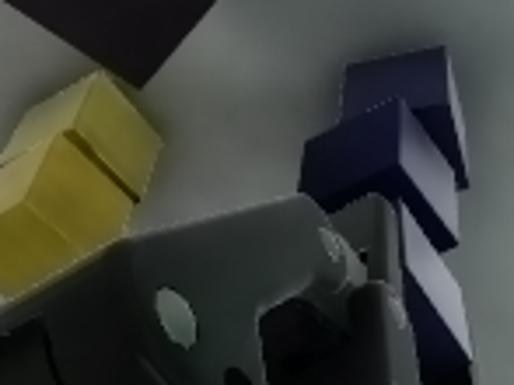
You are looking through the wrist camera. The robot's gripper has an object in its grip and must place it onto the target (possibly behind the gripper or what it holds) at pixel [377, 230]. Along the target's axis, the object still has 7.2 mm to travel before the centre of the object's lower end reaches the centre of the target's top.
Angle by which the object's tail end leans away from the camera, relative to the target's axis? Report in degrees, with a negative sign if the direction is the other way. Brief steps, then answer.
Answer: If it were straight, the object would be seen about 44° from end-on
It's seen about 33° from end-on
Its tail end leans 44 - 33 = 11° toward the camera, so its leading end points away from the camera
=> -11
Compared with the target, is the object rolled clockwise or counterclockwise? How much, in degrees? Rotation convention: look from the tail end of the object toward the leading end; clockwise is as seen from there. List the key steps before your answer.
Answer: Across its leading end, its midline runs from (323, 297) to (431, 243)
Matched to the target, that would run from (324, 298) to (430, 242)
So it's rolled about 1° clockwise
=> clockwise, 1 deg
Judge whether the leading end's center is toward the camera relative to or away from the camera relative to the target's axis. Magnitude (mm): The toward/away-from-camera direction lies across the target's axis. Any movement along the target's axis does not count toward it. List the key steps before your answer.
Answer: Leading end at (376, 270), target at (377, 230)
Gap along the axis ≈ 7.2 mm
Pushed straight on, it lands at (377, 247)
Its miss has a component of 16.8 px away from the camera
Scale that way ≈ 3.58 px/mm
Offset = 16.8 / 3.58 = 4.7 mm
=> away, 4.7 mm
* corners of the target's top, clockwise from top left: (291, 213), (398, 162), (461, 247), (358, 290)
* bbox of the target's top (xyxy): [291, 162, 461, 290]
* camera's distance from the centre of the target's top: 19.6 cm
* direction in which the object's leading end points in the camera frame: [0.00, -0.44, 0.90]
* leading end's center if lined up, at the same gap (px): (376, 253)
